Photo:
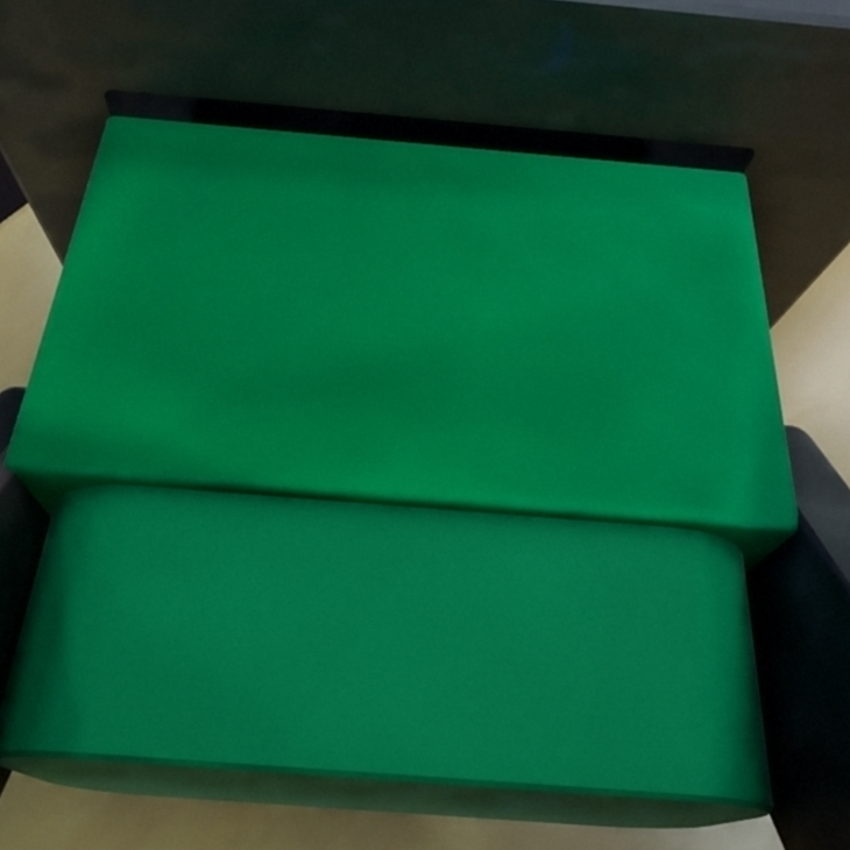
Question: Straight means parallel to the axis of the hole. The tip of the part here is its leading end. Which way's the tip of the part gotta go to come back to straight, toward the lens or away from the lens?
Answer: Toward

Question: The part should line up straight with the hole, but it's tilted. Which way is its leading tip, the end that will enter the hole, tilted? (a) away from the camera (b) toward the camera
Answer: a

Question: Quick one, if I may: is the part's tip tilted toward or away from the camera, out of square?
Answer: Away

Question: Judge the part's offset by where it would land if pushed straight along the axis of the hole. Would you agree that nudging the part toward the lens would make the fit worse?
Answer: Yes

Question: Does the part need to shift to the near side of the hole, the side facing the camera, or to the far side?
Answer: far

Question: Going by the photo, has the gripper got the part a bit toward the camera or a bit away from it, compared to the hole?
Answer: A bit toward the camera, 0.8 mm.
